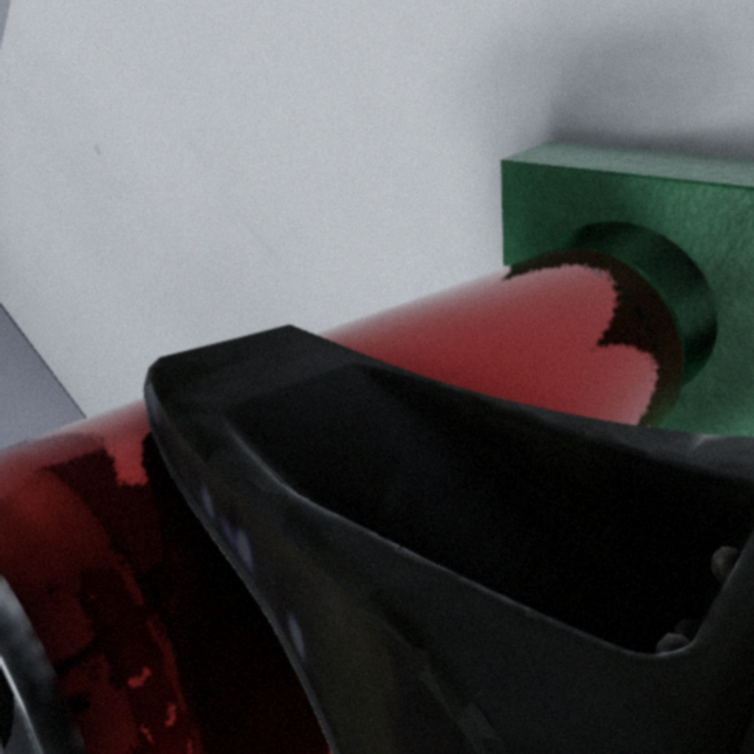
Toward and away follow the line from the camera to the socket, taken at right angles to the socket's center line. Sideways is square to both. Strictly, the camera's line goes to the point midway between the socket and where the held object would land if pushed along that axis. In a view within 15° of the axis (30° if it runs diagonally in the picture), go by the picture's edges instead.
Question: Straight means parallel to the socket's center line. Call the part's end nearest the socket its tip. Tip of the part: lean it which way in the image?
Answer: Left
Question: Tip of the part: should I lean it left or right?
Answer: Left.
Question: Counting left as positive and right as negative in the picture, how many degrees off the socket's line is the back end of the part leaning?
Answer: 7°
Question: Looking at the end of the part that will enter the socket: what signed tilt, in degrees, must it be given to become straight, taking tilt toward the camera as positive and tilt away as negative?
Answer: 4°
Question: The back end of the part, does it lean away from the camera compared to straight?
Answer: No
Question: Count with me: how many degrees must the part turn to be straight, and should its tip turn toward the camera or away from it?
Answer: 4 degrees, toward the camera.
